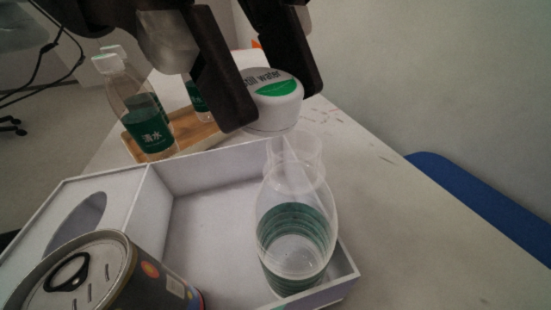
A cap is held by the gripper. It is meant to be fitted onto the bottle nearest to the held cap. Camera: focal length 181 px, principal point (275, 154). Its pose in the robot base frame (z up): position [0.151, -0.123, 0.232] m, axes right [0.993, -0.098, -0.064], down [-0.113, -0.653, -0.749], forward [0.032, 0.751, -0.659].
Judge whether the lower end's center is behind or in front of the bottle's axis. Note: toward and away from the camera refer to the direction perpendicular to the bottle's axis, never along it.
Behind
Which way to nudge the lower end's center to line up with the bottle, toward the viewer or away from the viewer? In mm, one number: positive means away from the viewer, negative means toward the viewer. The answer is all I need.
-13.4
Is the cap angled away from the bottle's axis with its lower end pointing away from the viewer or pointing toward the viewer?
Away
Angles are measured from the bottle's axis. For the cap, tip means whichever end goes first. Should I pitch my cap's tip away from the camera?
No.
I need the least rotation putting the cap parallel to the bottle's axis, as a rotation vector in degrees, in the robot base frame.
[-7, -11, 0]
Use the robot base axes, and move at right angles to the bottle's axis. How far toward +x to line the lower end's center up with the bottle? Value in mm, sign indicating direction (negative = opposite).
+11.7
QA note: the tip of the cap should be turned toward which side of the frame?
Right
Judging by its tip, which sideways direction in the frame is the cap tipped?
Left
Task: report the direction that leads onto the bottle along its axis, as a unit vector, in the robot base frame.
[0.00, 0.00, -1.00]
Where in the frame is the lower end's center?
(264, 114)
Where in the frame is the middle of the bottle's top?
(293, 143)
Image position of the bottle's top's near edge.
(296, 162)
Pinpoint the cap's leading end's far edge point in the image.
(265, 96)
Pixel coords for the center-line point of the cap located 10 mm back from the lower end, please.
(266, 95)
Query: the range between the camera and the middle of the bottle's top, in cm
8.3 cm
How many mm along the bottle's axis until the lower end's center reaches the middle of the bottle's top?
8.2 mm
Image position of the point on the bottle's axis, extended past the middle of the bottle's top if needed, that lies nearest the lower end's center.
(293, 127)
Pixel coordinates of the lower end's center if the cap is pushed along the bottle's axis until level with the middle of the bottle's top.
(266, 128)
